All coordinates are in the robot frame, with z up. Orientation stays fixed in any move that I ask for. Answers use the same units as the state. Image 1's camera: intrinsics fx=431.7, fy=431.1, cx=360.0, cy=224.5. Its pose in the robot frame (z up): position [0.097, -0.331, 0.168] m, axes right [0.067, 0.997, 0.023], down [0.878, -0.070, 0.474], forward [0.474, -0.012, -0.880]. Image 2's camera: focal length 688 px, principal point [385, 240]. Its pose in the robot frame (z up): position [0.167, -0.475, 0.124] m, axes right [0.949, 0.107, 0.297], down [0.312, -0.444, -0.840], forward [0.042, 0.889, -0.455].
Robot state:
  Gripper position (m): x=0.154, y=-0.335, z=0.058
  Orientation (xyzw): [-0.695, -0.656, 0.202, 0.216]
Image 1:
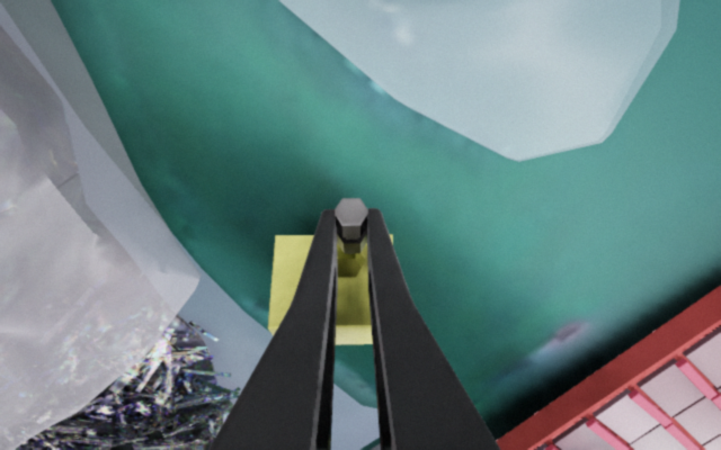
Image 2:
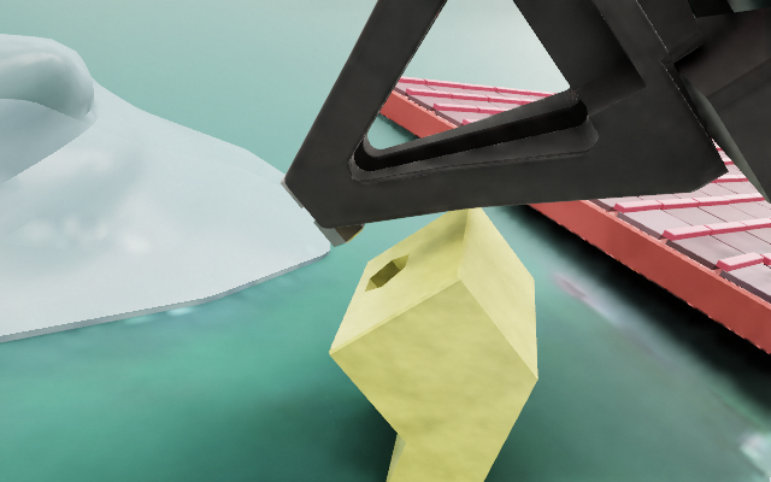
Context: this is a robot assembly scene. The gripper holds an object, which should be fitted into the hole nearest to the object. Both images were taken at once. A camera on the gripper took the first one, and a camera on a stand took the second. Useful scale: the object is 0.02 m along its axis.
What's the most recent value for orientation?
[-0.695, -0.656, 0.202, 0.216]
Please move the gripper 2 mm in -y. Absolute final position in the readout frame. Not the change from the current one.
x=0.154, y=-0.337, z=0.058
